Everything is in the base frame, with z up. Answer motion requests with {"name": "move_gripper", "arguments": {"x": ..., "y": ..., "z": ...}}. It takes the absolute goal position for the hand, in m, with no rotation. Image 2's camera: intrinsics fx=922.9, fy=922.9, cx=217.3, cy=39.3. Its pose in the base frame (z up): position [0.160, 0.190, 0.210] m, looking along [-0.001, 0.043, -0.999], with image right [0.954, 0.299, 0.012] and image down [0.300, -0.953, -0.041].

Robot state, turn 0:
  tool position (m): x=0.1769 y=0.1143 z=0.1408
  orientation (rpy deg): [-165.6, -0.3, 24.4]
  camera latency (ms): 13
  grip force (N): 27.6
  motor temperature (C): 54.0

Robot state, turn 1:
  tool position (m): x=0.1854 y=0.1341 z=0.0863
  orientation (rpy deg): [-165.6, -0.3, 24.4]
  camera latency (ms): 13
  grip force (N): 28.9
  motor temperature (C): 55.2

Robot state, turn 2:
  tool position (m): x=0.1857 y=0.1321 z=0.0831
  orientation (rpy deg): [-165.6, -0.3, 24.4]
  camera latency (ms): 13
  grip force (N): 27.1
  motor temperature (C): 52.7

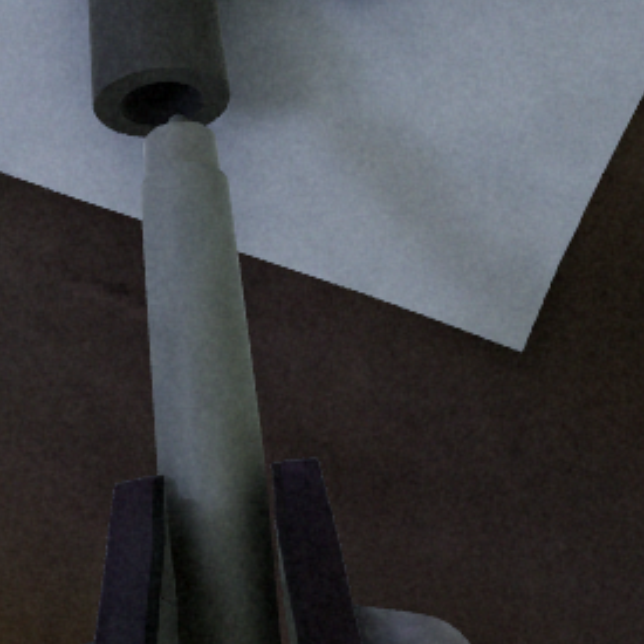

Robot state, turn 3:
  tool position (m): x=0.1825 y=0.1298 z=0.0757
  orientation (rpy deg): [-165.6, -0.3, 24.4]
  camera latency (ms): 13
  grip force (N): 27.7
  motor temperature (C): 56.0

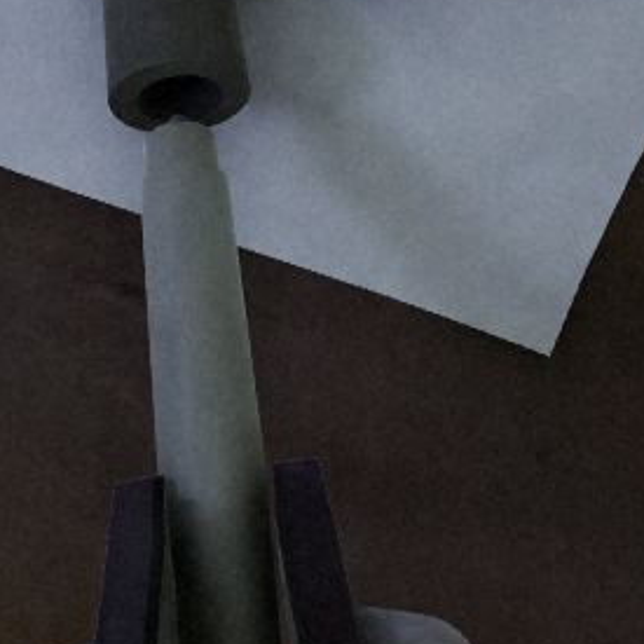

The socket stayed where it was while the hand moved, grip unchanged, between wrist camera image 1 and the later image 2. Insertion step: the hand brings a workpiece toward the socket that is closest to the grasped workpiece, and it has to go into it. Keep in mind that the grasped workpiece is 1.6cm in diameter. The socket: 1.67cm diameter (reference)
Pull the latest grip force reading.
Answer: 27.7 N
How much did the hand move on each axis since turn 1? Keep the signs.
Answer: x=-0.0029 y=-0.0043 z=-0.0106
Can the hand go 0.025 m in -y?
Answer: {"name": "move_gripper", "arguments": {"x": 0.1825, "y": 0.1048, "z": 0.0757}}
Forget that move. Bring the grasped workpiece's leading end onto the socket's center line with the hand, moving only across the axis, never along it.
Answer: {"name": "move_gripper", "arguments": {"x": 0.1826, "y": 0.1320, "z": 0.0788}}
